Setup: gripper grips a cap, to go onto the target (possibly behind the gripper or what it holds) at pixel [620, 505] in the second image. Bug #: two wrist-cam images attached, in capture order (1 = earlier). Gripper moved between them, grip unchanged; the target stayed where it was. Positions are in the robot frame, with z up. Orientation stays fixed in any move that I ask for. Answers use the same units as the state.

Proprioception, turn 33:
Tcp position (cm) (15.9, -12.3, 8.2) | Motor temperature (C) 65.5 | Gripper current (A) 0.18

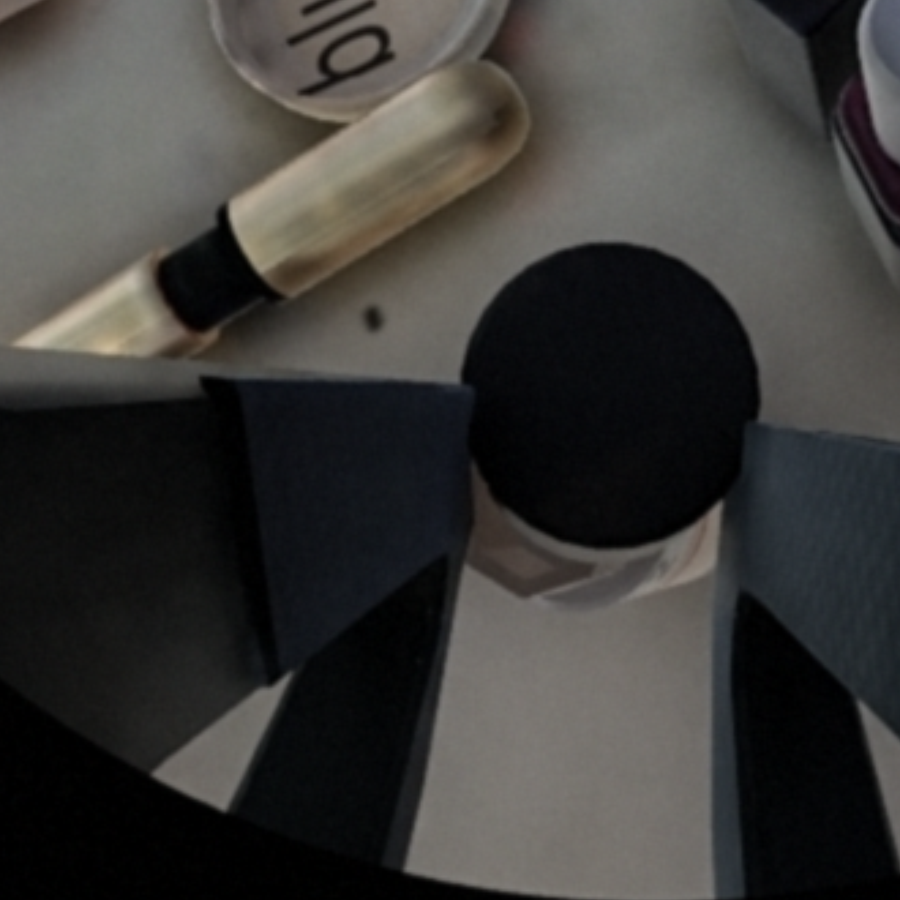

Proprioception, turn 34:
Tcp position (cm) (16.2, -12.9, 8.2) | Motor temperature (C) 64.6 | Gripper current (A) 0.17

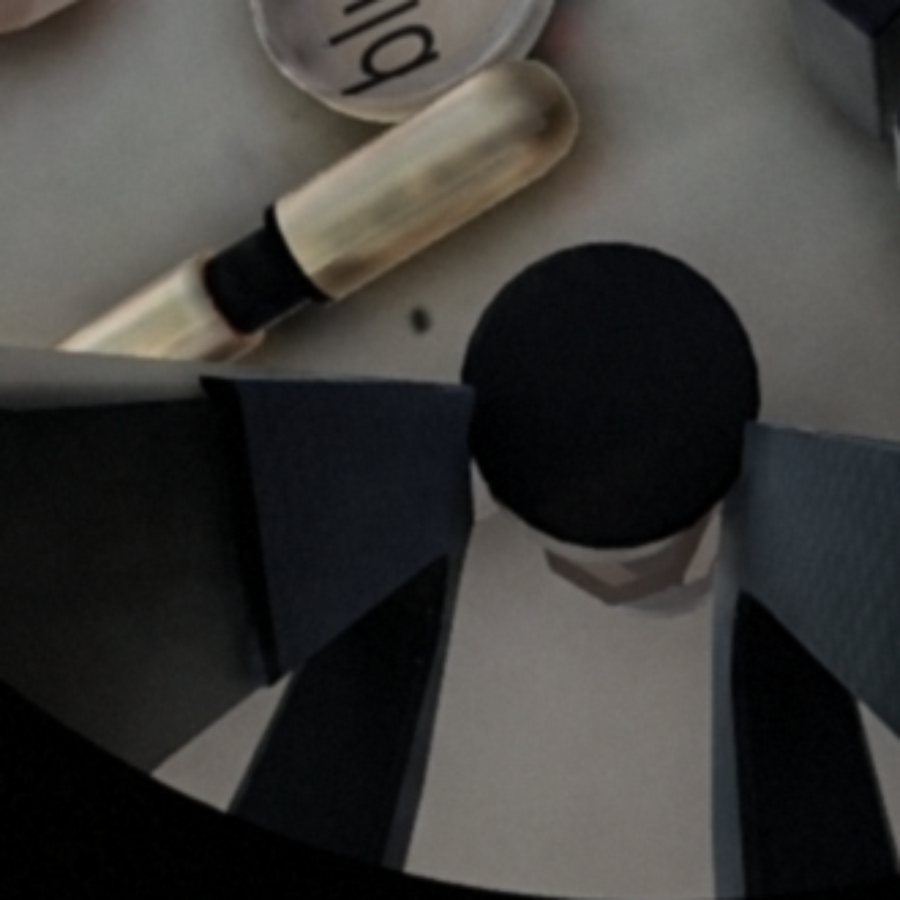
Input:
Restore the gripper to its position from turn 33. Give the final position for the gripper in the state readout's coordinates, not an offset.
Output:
(15.9, -12.3, 8.2)
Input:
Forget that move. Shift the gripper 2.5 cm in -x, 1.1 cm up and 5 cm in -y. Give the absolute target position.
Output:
(13.7, -17.9, 9.3)
